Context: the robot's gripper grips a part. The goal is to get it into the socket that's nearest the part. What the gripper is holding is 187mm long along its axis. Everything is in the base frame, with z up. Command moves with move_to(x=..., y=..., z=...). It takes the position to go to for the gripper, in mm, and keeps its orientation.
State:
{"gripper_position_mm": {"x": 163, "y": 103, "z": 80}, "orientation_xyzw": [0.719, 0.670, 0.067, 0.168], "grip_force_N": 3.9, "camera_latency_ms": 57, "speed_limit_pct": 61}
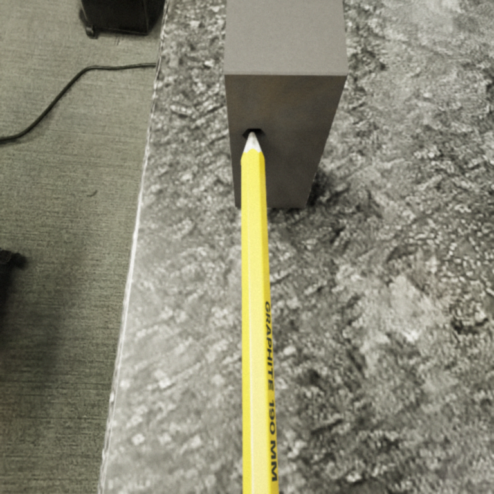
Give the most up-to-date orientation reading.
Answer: [0.719, 0.670, 0.067, 0.168]
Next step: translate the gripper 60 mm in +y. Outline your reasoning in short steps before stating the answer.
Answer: Now at {"x": 163, "y": 103, "z": 80}
Move by {"x": 0, "y": 60, "z": 0}
x: 163 + 0 = 163
y: 103 + 60 = 163
z: 80 + 0 = 80
Answer: move_to(x=163, y=163, z=80)
